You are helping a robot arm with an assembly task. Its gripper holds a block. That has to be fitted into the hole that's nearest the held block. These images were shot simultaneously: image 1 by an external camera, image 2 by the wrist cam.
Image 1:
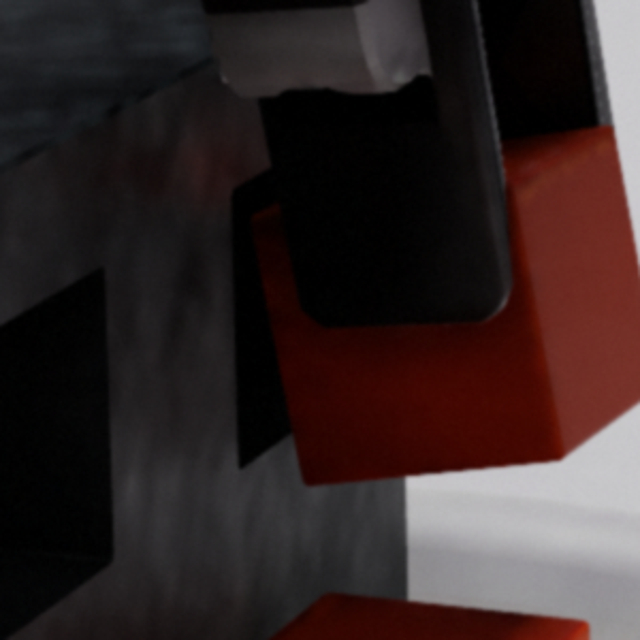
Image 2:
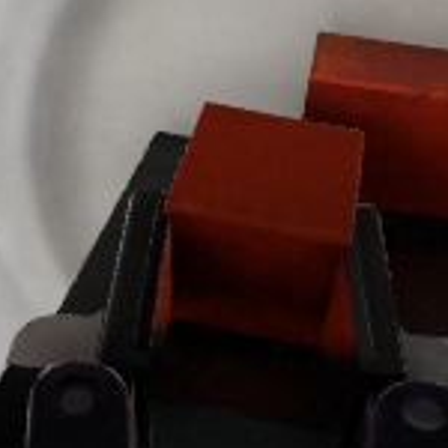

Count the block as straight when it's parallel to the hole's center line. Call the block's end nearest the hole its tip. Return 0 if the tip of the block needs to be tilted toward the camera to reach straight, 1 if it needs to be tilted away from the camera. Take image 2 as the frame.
0
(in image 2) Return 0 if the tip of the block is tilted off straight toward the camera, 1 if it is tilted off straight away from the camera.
1
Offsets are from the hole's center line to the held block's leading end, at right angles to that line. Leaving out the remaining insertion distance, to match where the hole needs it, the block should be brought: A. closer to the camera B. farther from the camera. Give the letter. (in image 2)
A
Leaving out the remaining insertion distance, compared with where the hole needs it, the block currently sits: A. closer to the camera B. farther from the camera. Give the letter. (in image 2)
B
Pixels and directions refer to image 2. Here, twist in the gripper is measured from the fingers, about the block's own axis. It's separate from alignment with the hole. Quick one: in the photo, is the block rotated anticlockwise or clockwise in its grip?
It's rotated clockwise in its grip.
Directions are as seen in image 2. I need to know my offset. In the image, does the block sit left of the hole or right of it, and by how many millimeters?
Right of it, 2 mm
